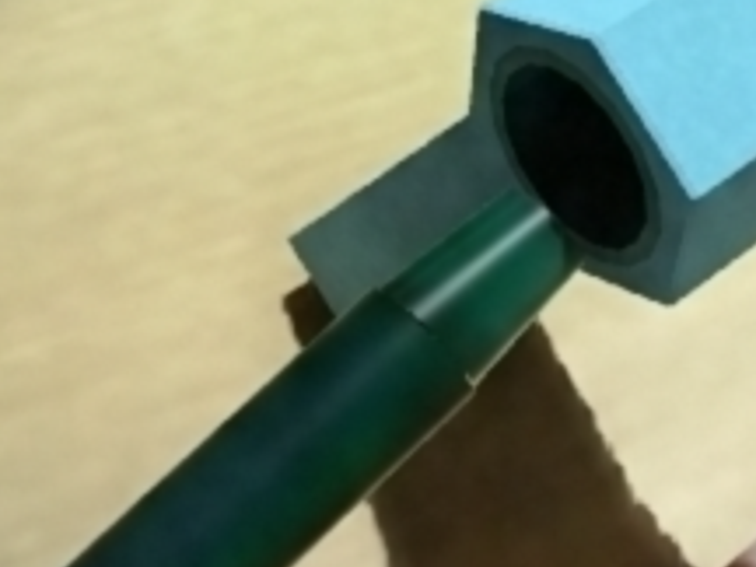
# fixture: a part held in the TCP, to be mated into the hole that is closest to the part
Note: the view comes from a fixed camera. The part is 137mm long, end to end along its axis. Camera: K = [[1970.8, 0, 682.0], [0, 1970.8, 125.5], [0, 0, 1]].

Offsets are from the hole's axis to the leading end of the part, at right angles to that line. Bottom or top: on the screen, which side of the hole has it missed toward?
bottom
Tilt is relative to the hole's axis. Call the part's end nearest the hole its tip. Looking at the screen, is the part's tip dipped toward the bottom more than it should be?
No
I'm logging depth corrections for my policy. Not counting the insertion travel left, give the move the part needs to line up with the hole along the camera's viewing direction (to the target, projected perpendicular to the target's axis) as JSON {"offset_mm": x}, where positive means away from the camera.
{"offset_mm": -5.2}
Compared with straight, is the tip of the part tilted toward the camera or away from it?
The tip is tilted 15° toward the camera.
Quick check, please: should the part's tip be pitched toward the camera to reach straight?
No
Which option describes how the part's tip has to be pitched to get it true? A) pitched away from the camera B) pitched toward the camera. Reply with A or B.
A
